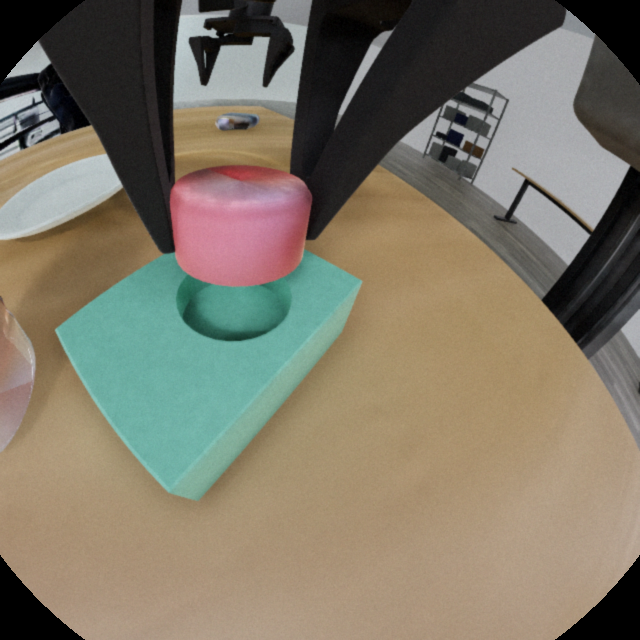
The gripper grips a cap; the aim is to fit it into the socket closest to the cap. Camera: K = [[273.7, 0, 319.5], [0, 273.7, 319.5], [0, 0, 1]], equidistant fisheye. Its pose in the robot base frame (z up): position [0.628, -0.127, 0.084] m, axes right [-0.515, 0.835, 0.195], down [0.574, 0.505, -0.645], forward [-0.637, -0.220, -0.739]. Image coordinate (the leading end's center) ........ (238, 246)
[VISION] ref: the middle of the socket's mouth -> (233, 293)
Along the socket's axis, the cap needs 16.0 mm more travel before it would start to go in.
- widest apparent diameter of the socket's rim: 116 px
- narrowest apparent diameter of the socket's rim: 83 px
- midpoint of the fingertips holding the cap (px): (237, 232)
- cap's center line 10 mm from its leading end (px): (239, 209)
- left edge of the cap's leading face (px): (175, 248)
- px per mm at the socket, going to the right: 3.4
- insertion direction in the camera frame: [-0.20, 0.64, 0.74]
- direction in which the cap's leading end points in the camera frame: [-0.18, 0.69, 0.70]
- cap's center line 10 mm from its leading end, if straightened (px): (239, 210)

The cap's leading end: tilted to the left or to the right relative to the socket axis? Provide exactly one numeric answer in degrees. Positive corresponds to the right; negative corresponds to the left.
0

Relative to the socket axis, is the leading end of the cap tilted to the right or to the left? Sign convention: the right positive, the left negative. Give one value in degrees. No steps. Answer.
0

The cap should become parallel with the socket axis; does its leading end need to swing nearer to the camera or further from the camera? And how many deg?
further, 4°

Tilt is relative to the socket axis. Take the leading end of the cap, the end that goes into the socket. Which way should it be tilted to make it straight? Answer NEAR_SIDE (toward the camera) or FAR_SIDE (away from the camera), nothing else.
FAR_SIDE

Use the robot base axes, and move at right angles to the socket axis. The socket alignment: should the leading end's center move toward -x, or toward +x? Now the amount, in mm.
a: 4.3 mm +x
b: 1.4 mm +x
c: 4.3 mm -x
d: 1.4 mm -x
b

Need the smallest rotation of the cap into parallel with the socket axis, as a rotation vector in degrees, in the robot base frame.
[-3, 3, 0]

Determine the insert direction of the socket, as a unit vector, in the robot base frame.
[0.00, 0.00, -1.00]

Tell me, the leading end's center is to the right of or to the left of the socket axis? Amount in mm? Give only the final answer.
right, 1.6 mm

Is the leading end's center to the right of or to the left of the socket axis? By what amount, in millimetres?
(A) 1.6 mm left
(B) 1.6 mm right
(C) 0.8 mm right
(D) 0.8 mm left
B
